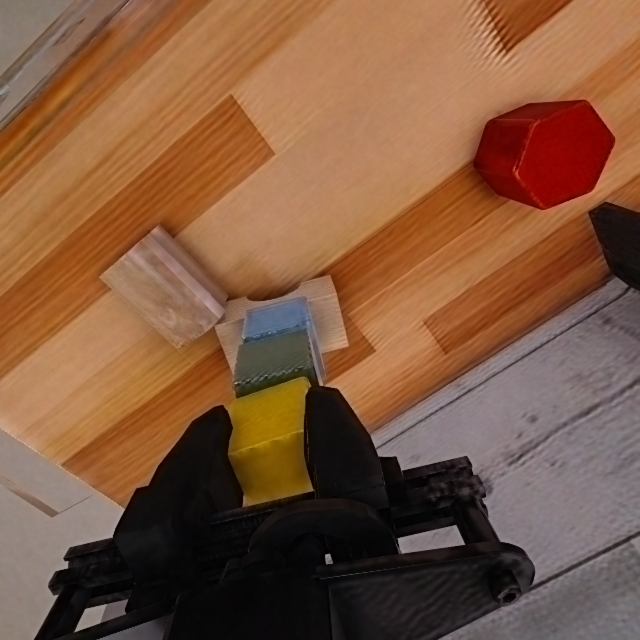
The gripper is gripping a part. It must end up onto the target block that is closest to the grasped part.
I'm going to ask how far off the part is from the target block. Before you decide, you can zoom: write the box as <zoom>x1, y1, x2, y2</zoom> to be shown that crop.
<zoom>180, 320, 350, 490</zoom>
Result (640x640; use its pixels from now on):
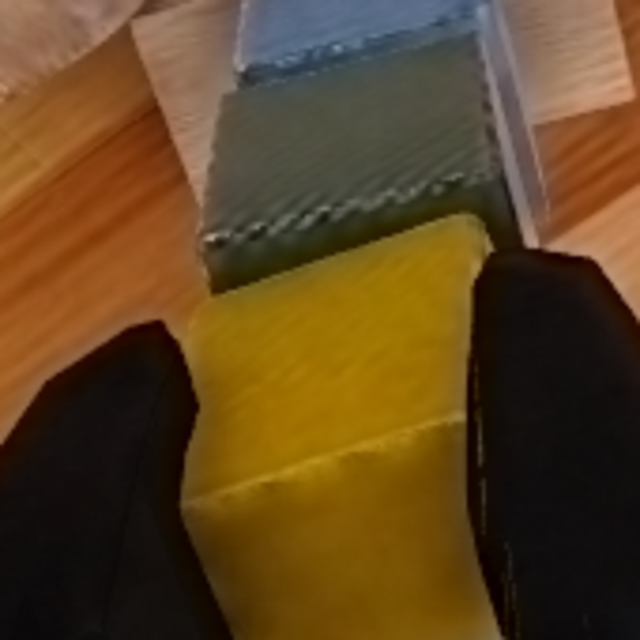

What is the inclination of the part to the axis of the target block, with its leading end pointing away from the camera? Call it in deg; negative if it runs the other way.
0.6

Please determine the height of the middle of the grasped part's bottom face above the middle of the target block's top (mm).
1

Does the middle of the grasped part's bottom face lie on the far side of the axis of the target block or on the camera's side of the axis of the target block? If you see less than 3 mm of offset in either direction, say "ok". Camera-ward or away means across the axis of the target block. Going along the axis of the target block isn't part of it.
Far side

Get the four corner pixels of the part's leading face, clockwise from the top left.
(191, 298), (475, 202), (576, 436), (312, 522)

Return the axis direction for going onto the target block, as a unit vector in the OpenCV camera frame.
[-0.10, -0.43, 0.90]

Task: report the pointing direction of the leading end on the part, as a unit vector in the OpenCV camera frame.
[-0.07, -0.42, 0.91]

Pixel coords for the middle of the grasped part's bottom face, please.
(390, 369)

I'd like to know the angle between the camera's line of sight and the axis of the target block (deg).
36.9

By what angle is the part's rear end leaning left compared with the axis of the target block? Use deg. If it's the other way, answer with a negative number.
1.5

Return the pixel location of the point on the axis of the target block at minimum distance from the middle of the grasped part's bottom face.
(389, 338)

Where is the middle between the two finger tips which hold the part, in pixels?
(359, 399)

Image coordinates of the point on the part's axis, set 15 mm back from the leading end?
(388, 476)

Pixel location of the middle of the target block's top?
(389, 330)

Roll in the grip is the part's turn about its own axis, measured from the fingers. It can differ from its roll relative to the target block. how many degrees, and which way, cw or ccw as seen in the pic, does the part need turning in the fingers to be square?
6.2° cw

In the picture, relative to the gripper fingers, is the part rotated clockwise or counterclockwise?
It's rotated counterclockwise.

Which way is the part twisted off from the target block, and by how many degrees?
Counterclockwise, 6.1°

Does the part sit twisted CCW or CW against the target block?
It sits twisted 6.1° CCW.

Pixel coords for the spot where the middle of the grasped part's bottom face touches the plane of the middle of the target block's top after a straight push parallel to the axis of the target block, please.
(389, 361)
